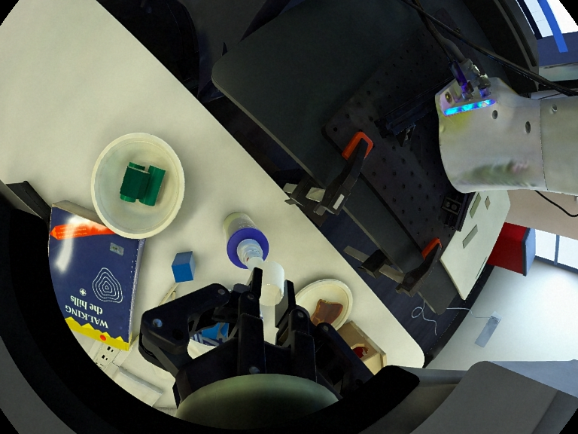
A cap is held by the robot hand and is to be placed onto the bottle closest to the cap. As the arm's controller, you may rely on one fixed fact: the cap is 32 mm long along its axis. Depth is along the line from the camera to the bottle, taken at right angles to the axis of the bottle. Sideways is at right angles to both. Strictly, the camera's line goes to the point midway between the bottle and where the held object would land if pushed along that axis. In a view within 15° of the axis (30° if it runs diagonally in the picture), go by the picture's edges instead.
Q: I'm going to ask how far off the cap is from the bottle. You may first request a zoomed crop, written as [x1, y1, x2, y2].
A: [220, 220, 320, 320]
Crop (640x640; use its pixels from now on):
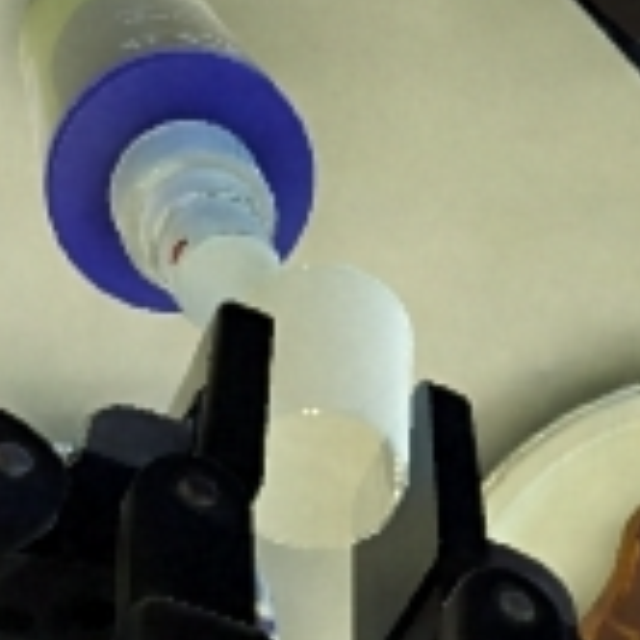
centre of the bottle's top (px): [230, 285]
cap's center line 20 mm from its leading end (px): [317, 426]
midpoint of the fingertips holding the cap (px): [317, 400]
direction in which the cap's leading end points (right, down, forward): [-0.05, -0.32, 0.95]
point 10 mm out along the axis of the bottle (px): [242, 309]
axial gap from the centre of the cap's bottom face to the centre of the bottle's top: 32.7 mm
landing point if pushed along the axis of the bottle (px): [273, 259]
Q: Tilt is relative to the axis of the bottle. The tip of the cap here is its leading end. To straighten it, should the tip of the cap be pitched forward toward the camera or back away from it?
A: The tip should be pitched back away from the camera.
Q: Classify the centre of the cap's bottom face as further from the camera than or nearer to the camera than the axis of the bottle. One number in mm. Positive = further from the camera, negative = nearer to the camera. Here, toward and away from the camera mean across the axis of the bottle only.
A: -0.6
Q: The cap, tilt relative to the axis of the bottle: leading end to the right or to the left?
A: right
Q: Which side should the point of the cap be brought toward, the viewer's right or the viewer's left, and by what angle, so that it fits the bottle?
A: The viewer's left, 17°
